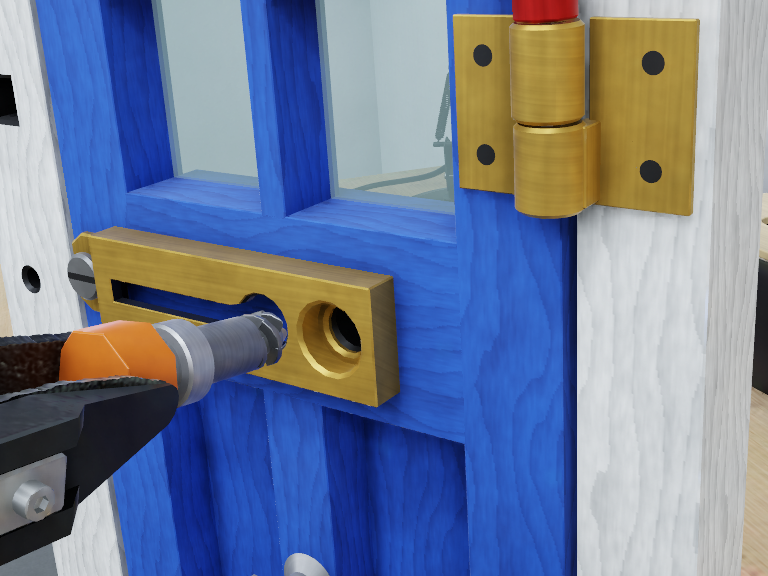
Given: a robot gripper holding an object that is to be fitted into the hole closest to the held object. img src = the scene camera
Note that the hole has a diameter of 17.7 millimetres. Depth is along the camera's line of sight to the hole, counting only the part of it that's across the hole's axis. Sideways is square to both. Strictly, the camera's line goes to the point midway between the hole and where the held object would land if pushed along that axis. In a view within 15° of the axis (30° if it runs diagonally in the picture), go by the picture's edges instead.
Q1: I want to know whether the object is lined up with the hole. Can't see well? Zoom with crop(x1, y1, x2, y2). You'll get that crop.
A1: crop(120, 190, 410, 480)
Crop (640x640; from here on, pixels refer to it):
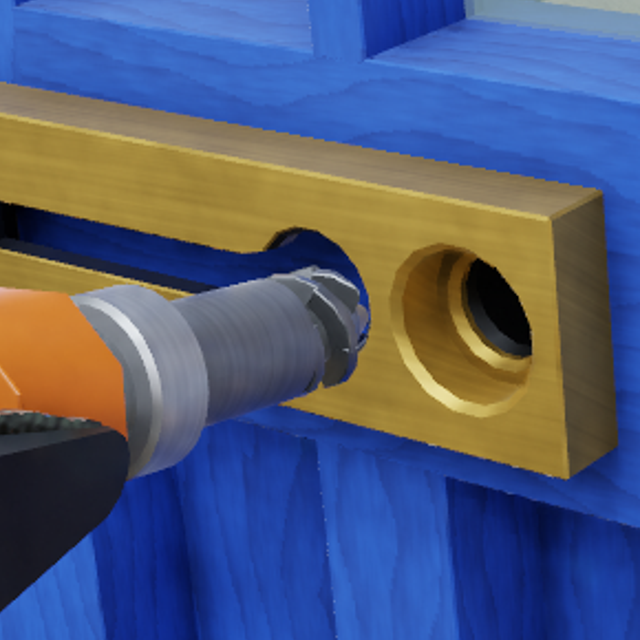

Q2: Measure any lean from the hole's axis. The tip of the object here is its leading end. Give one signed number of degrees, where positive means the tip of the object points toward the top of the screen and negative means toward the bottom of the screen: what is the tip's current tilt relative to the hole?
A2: -8

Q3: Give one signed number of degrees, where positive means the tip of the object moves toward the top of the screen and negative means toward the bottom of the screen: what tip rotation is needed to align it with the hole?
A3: 8

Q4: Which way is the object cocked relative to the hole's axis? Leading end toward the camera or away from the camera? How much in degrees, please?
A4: away, 7 degrees

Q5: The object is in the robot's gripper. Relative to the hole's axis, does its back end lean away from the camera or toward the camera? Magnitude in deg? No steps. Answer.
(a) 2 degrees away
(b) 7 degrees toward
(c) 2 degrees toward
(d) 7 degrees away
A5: b

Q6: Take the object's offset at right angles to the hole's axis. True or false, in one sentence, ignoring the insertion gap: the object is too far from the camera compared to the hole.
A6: False, it is not too far from the camera.
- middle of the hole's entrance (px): (462, 329)
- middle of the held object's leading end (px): (361, 315)
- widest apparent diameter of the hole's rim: 165 px
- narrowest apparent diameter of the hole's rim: 117 px
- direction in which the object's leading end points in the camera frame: [0.56, -0.14, 0.82]
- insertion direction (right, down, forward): [0.58, -0.31, 0.75]
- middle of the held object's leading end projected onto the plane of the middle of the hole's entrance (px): (473, 256)
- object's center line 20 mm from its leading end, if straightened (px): (223, 387)
